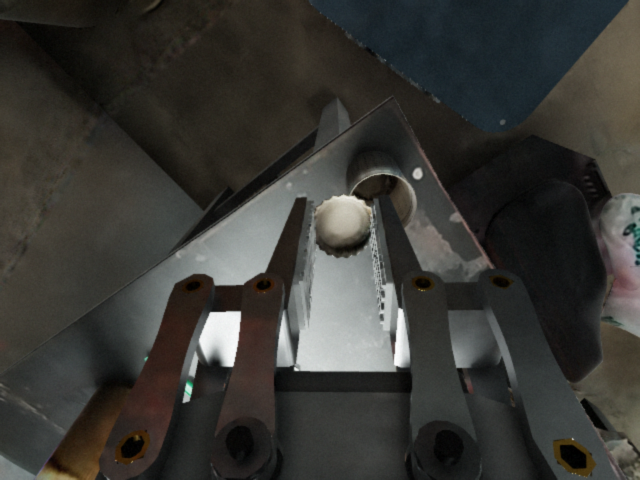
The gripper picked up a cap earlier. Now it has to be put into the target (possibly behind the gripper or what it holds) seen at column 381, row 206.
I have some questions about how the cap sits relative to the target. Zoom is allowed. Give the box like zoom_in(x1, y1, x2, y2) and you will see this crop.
zoom_in(220, 80, 470, 330)
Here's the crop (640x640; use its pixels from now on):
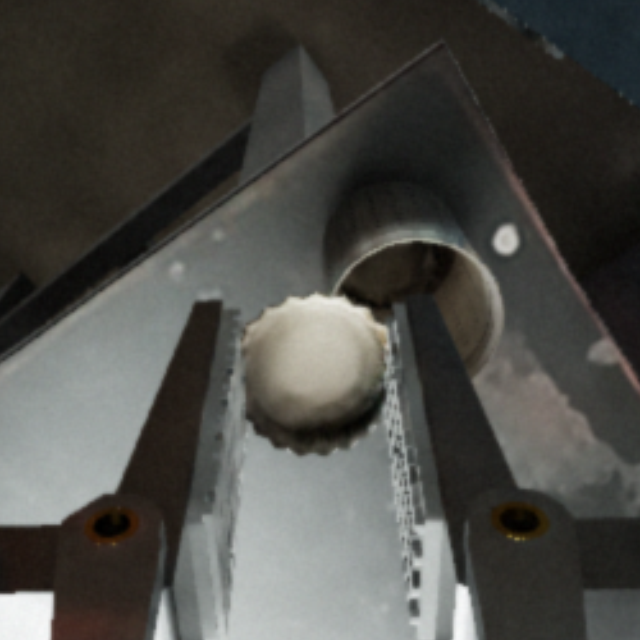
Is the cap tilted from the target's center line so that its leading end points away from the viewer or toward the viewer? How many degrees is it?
away, 4 degrees
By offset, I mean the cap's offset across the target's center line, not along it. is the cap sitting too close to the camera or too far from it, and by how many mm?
too close to the camera, 11.1 mm
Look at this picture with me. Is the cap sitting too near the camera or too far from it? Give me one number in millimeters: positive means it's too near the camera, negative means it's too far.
+11.1 mm
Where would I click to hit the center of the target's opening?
x=412, y=324
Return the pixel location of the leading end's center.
x=315, y=365
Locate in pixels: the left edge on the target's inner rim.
x=326, y=340
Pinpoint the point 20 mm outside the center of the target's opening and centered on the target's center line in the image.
x=425, y=363
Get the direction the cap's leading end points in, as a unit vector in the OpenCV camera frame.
[0.06, -0.40, 0.92]
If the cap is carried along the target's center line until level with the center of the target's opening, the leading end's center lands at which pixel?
x=311, y=293
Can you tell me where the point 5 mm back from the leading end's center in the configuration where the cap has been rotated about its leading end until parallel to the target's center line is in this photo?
x=315, y=377
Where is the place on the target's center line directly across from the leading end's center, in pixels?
x=436, y=401
